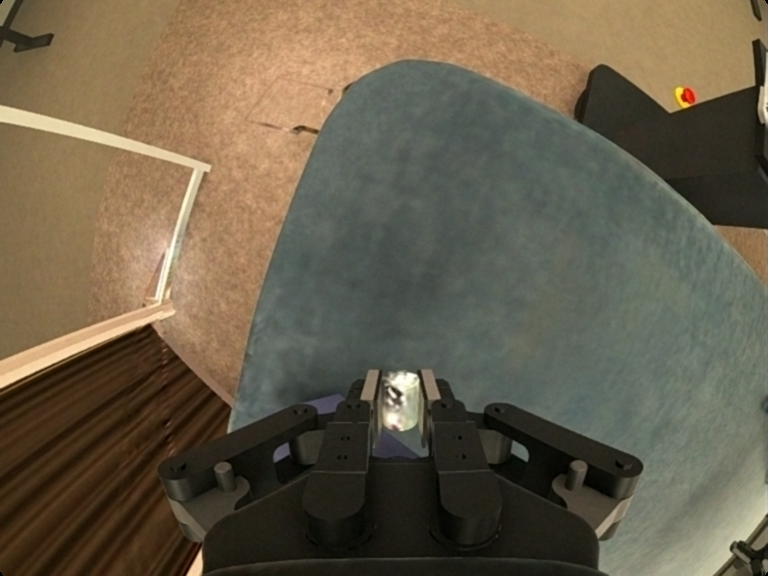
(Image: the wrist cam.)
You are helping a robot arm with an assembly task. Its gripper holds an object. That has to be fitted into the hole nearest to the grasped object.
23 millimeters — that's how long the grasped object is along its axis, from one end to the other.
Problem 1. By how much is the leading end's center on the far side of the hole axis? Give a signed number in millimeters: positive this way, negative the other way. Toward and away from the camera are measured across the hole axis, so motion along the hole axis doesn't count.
-0.9
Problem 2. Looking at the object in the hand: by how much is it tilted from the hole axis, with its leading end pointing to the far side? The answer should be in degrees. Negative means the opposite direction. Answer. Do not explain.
5.5
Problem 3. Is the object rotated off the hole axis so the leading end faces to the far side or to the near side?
Far side
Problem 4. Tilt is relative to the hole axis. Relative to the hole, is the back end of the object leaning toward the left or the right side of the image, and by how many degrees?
Toward the left side, 3.6 degrees
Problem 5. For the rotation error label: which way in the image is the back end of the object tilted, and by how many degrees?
Left, 3.6°
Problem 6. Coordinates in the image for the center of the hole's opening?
(399, 466)
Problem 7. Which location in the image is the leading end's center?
(400, 419)
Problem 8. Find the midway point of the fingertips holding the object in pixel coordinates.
(400, 394)
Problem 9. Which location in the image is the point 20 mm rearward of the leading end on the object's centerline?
(400, 384)
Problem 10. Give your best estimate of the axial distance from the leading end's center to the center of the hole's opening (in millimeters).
30.6 mm
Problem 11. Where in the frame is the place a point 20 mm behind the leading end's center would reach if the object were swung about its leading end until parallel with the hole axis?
(403, 382)
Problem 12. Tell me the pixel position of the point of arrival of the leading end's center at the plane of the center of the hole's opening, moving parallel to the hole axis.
(395, 467)
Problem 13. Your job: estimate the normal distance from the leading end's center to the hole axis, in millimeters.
2.3 mm
